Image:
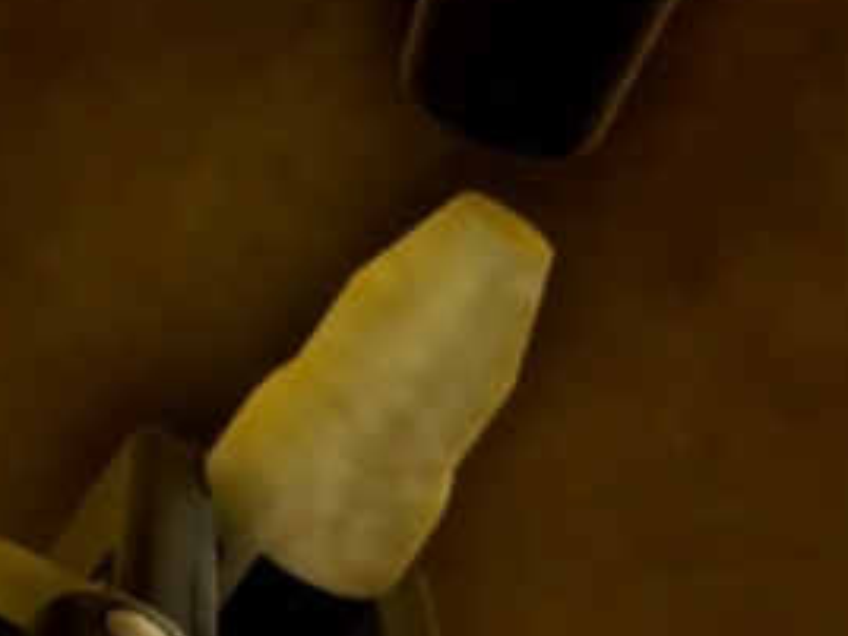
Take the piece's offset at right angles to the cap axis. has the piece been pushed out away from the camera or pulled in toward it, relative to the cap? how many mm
pulled in toward the camera, 2.7 mm
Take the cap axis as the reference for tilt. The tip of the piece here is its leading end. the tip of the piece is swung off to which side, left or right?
right
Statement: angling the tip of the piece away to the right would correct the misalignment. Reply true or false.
false
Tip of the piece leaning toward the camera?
No
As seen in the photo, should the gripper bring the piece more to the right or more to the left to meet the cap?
It should bring it more to the left.
